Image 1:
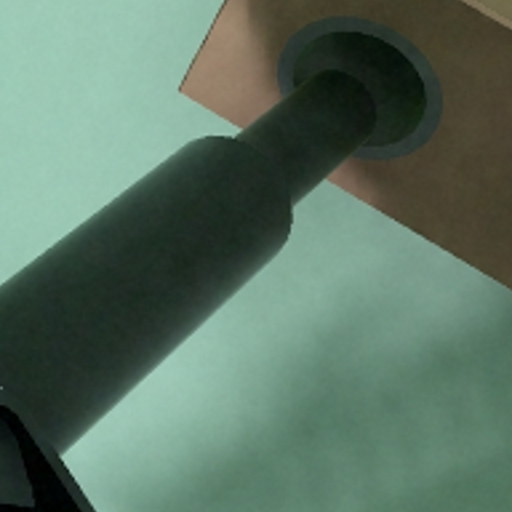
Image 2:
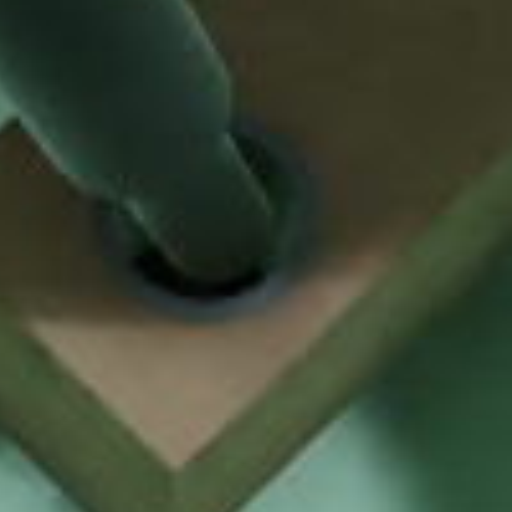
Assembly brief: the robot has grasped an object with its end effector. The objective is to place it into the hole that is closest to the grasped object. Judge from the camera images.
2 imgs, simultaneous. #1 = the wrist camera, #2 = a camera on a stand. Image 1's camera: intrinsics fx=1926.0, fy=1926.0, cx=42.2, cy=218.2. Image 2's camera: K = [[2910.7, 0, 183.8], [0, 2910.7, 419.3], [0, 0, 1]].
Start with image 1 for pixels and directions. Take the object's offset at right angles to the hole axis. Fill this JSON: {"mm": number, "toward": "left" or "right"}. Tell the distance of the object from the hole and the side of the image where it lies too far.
{"mm": 0.7, "toward": "left"}

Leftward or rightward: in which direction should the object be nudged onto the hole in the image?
Rightward

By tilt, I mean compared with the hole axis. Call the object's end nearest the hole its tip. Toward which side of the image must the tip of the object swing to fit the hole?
Left

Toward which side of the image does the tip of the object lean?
Right

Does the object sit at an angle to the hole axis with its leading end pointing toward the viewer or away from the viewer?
Away

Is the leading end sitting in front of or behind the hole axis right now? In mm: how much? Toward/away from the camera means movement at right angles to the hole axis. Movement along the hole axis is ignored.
1.9 mm behind

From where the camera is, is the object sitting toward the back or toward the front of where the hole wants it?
back

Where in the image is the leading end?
(339, 107)

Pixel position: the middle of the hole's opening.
(358, 89)

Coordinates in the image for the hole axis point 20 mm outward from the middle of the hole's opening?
(281, 223)

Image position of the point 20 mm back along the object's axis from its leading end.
(244, 188)

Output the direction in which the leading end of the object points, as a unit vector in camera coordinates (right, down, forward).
[0.52, -0.38, 0.77]

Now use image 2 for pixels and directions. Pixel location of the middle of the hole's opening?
(205, 212)

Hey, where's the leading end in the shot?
(219, 231)

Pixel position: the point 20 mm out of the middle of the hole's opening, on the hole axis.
(217, 105)

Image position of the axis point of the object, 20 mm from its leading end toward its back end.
(149, 127)

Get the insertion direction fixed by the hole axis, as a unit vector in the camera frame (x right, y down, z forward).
[-0.03, 0.26, 0.97]

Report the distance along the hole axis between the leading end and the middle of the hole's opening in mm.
1.2 mm

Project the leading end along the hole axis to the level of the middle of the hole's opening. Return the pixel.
(218, 236)

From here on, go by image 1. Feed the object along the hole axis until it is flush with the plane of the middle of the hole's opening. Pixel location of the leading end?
(344, 100)
